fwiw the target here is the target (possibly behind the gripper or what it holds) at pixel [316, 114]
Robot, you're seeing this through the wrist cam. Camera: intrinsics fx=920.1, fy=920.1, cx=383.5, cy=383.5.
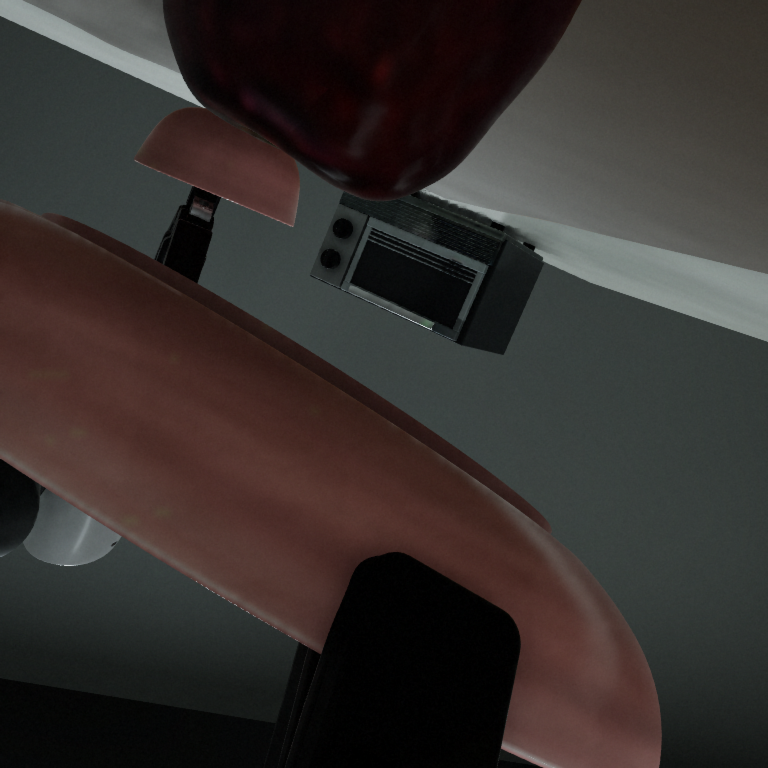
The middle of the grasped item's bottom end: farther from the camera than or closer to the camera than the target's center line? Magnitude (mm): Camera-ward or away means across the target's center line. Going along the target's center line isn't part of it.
Farther, 17.9 mm
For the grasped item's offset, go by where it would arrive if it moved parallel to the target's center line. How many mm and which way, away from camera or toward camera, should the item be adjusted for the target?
17.9 mm toward the camera.
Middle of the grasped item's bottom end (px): (300, 381)
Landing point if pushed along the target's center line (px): (392, 157)
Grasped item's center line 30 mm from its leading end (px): (225, 501)
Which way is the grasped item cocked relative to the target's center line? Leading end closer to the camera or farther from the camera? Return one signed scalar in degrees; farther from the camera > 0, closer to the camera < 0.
+14
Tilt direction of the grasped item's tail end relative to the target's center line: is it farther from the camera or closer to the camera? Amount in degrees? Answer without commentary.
Closer, 14°
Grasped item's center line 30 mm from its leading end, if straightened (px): (249, 506)
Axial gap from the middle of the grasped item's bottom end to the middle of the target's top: 50.8 mm
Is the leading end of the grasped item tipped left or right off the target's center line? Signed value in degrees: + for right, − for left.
+10
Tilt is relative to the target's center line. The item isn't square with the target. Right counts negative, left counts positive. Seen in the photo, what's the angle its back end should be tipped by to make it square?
-10°
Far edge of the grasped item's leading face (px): (277, 387)
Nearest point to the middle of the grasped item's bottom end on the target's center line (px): (217, 364)
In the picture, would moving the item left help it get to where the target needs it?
Yes
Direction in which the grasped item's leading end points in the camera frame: [0.52, -0.84, 0.12]
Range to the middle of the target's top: 17.8 cm
